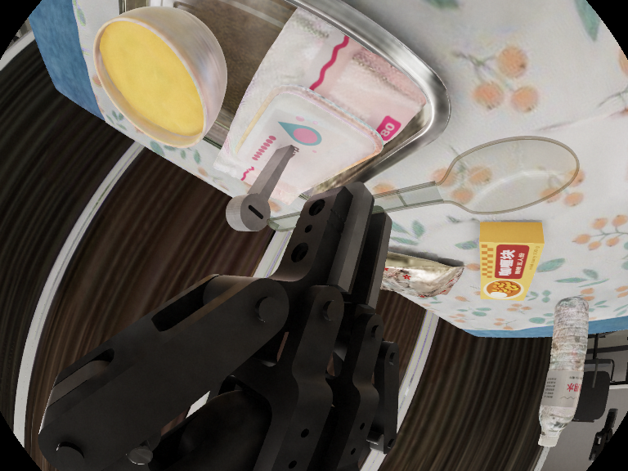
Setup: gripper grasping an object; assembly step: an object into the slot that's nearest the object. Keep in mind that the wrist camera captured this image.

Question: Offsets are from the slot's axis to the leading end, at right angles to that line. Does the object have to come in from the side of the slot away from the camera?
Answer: Yes
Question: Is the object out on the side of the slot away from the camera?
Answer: Yes
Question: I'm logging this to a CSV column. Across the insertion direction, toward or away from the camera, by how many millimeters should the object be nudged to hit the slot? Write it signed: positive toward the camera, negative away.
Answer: 4.6
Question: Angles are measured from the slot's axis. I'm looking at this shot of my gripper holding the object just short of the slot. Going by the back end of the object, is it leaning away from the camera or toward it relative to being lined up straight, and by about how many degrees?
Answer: Toward the camera, 2°
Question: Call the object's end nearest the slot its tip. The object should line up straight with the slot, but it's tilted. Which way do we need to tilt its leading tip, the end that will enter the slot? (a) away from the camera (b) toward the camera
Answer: b
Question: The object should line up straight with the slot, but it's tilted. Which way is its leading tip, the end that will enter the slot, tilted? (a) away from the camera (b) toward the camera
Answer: a
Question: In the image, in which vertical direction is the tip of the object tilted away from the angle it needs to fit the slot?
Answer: Down
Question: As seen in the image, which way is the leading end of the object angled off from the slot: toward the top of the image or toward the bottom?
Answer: bottom
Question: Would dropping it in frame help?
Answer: No
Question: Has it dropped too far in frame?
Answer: Yes
